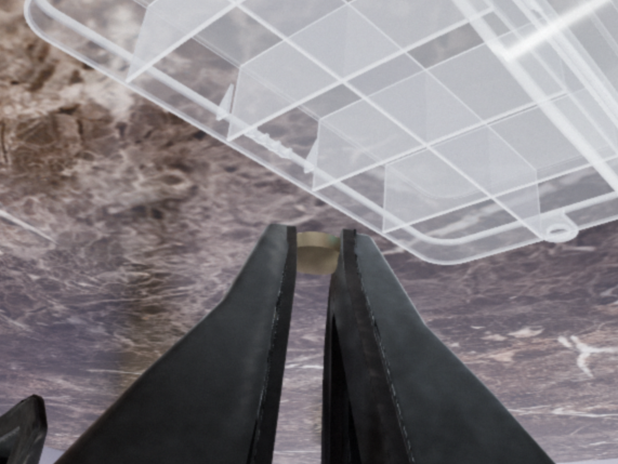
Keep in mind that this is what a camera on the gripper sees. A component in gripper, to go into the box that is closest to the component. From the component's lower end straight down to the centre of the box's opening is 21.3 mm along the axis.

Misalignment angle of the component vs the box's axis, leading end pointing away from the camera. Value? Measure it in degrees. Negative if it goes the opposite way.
1
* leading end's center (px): (316,239)
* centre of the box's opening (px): (325,142)
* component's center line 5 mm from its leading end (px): (314,264)
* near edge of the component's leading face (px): (317,224)
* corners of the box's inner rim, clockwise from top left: (229,141), (342,83), (423,145), (312,190)
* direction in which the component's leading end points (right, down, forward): [0.06, -0.90, 0.43]
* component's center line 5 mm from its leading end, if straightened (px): (314,264)
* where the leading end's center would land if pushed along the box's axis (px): (324,143)
